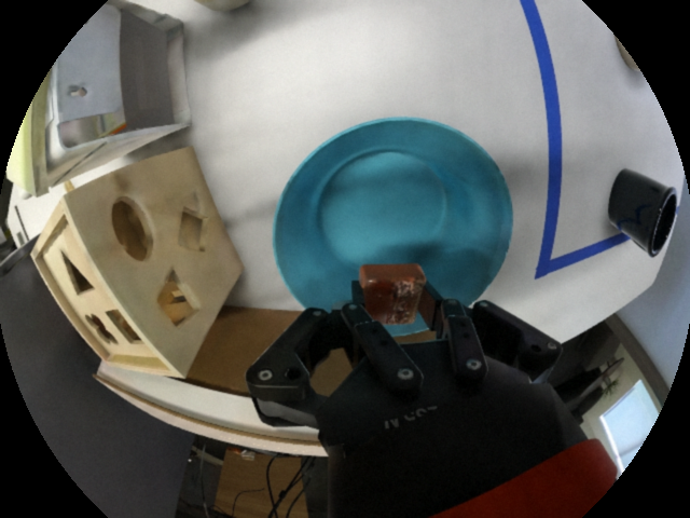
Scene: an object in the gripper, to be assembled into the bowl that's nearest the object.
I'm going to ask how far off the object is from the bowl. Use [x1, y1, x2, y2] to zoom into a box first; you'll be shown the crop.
[180, 0, 580, 400]
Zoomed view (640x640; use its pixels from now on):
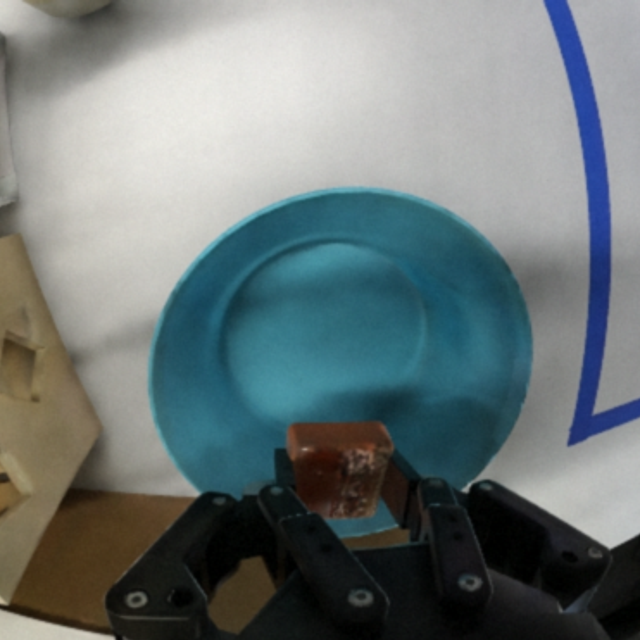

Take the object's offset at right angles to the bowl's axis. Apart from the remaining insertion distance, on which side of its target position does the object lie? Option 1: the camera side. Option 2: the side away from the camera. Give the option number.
2

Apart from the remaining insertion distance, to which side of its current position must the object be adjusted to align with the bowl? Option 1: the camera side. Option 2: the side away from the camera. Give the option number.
1

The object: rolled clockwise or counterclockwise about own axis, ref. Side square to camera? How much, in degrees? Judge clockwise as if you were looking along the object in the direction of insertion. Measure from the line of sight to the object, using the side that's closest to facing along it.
17° clockwise

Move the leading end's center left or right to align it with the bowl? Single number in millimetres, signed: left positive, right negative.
-17.5
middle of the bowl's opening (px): (355, 403)
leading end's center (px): (330, 462)
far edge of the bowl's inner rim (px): (383, 529)
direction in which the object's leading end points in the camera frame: [-0.01, -0.51, 0.86]
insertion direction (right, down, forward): [0.01, -0.53, 0.85]
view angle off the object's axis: 39°
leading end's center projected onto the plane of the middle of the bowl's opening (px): (329, 458)
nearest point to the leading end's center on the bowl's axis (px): (356, 407)
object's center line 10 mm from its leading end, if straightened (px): (333, 477)
